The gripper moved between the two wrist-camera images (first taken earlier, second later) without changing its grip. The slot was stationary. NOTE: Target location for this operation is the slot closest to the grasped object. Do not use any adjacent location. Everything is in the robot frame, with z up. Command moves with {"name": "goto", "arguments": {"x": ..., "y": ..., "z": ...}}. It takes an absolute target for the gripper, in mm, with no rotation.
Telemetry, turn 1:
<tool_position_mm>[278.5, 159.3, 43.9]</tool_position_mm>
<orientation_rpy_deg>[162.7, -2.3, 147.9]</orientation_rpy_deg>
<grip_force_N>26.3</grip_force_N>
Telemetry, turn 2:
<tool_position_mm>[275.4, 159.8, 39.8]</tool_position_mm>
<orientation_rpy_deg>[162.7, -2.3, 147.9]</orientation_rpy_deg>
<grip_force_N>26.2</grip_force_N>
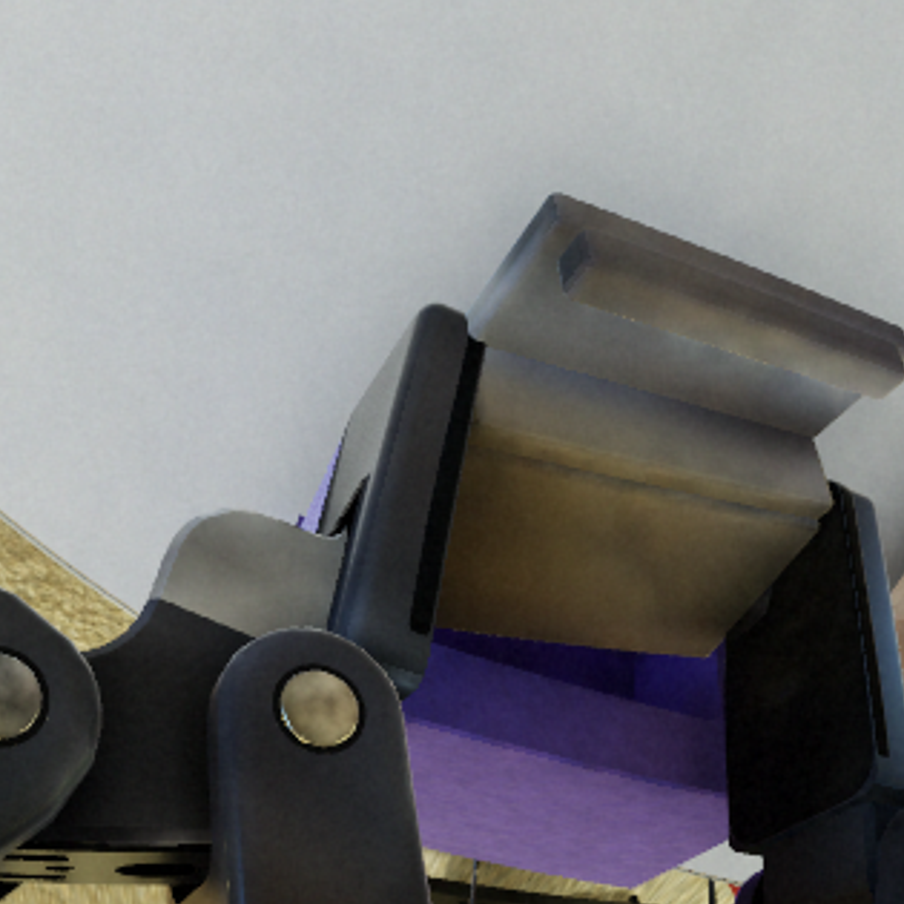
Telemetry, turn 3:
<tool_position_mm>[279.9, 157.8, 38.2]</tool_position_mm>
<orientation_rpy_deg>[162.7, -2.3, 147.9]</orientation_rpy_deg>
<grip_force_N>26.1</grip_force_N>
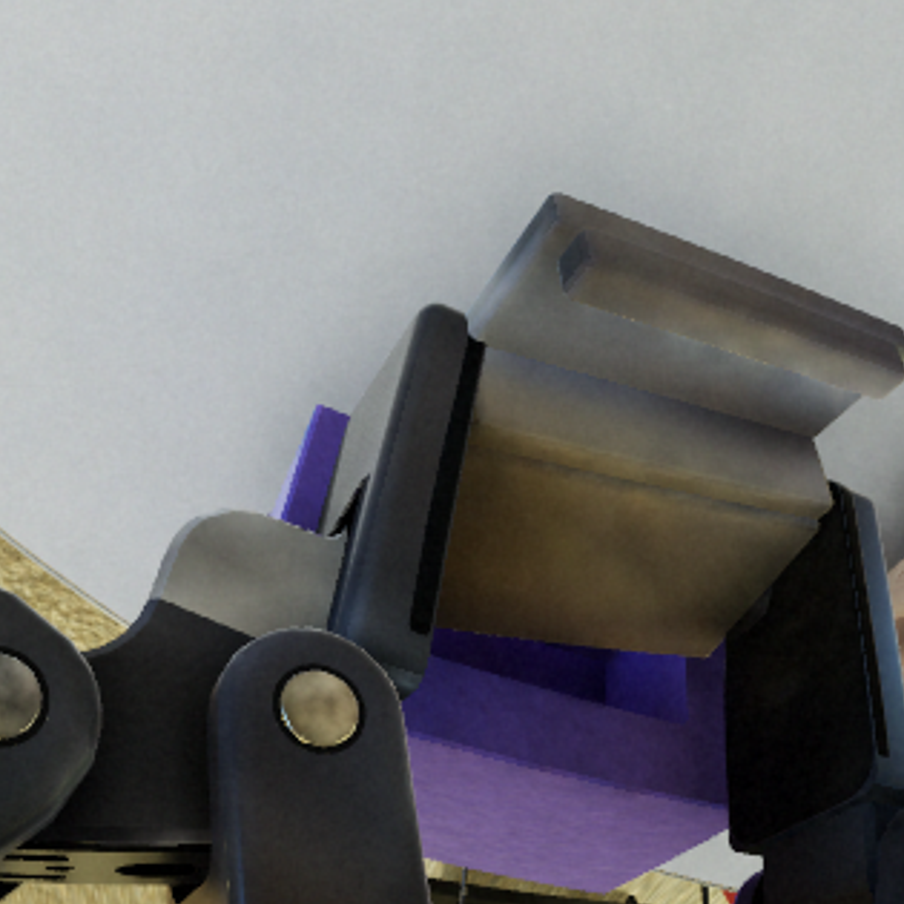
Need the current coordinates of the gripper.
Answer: [279.9, 157.8, 38.2]

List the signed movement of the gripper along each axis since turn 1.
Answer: [1.4, -1.5, -5.7]

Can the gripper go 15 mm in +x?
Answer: {"name": "goto", "arguments": {"x": 294.9, "y": 157.8, "z": 38.2}}
